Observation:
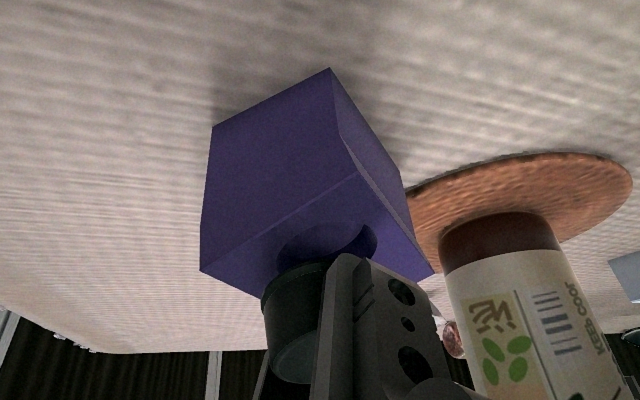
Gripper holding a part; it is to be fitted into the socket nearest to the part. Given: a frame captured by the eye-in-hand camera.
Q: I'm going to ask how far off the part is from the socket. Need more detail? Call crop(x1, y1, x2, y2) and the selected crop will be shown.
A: crop(170, 140, 410, 380)
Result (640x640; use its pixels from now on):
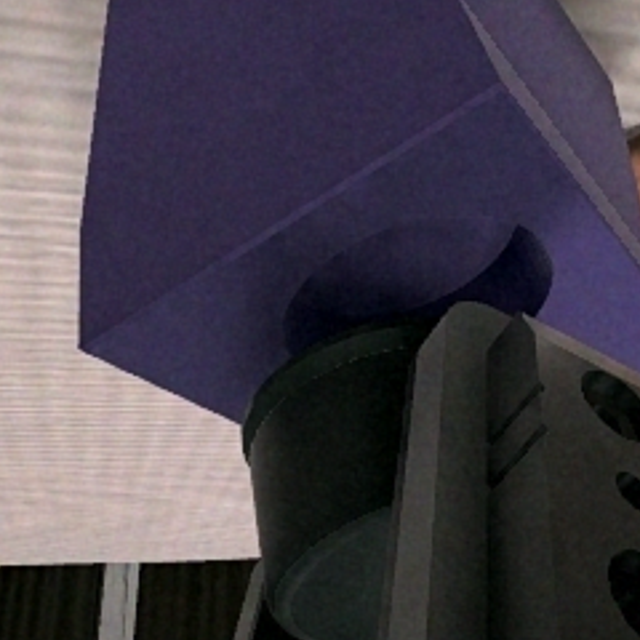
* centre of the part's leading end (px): x=383, y=413
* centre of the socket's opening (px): x=421, y=310
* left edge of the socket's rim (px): x=286, y=351
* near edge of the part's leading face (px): x=353, y=327
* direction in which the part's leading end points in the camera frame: [-0.24, -0.62, 0.75]
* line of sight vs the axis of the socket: 57 deg
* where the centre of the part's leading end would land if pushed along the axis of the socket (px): x=365, y=347
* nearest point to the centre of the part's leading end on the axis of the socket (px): x=442, y=375

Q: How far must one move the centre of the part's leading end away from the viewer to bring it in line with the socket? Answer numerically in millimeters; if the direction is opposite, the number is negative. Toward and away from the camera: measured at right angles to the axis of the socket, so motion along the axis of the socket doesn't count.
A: -3.9

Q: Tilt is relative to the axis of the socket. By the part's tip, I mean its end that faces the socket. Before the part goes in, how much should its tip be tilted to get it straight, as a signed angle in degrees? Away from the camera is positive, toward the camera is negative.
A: -6°
